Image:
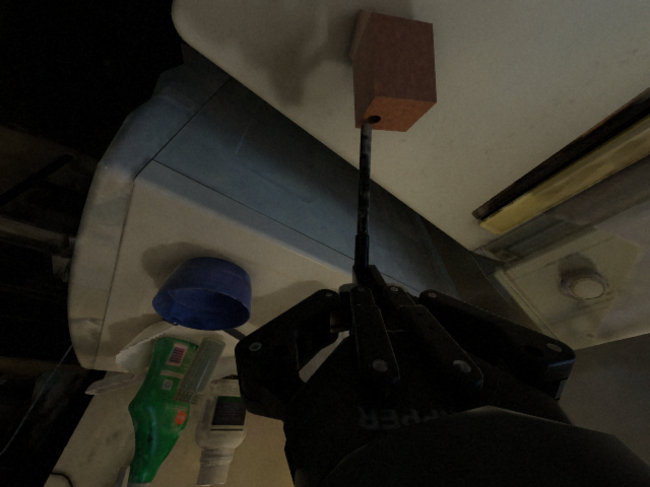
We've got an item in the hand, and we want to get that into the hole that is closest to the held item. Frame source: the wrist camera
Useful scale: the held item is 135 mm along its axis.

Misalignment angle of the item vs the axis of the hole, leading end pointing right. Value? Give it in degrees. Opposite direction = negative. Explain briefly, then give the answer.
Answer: Leading end at [366, 125]
50 mm back along its center line: [364, 189]
If it were straight, that would be at [369, 190]
The difference has a component of 4.8 px left
At about 1.36 px/mm, that's 4.8 / 1.36 = 3.5 mm
Its tail end leans asin(3.5 / 50) = 4° that way, so its leading end points right
Answer: 4
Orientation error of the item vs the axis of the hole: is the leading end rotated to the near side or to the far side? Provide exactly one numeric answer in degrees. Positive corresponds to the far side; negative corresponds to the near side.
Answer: 3
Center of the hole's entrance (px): [373, 119]
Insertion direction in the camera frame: [-0.04, -1.00, 0.03]
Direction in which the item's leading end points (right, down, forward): [0.04, -1.00, 0.06]
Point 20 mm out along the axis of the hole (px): [374, 145]
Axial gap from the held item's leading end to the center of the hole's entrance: 3.7 mm
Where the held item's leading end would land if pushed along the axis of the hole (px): [366, 120]
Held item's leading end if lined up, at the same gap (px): [373, 124]
